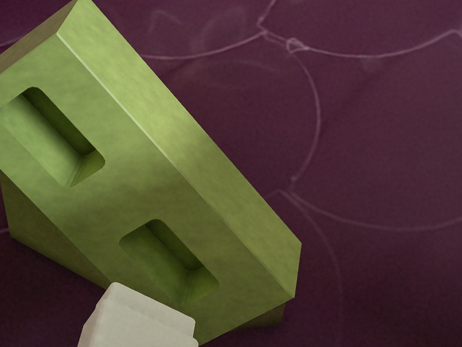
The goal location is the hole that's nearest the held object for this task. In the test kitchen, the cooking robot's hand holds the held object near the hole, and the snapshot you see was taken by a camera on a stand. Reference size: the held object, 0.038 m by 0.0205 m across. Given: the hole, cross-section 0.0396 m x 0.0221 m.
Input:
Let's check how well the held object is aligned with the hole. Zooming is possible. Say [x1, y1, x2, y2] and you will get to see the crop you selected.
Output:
[50, 117, 280, 347]
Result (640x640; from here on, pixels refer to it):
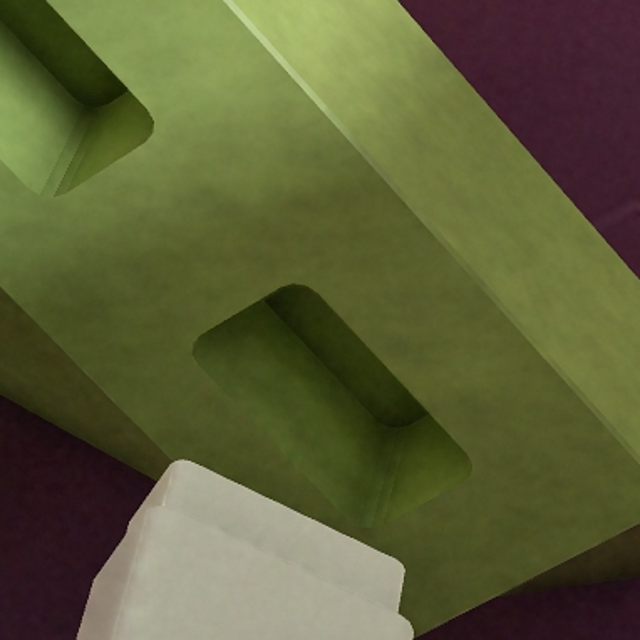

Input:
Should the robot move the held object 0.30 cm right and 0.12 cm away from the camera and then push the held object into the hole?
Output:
No. Tilt the held object's tail end 3 degrees left and 3 degrees towards the camera, pivoting on its leading end. Twist it 21 degrees clockwise, as seen from its tail end. Then make that move, and guide it straight in.

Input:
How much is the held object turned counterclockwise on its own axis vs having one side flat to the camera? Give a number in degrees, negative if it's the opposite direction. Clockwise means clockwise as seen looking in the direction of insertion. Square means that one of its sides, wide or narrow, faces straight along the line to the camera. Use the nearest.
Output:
-18

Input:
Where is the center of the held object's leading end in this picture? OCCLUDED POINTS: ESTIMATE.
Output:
(266, 548)

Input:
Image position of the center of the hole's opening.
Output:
(333, 409)

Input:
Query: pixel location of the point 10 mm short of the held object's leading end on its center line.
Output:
(253, 604)

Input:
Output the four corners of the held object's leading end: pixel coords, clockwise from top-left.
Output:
(177, 454), (410, 566), (351, 638), (122, 531)

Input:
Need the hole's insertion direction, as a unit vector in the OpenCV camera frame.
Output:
[0.14, -0.54, 0.83]

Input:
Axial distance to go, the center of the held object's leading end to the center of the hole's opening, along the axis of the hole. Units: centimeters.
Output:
3.22 cm

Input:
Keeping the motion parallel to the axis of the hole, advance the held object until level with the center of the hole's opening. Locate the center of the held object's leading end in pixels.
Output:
(314, 396)

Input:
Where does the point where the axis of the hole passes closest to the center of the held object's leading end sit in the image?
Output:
(286, 562)

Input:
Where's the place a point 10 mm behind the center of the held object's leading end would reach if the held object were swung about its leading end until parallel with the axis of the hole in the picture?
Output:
(250, 600)
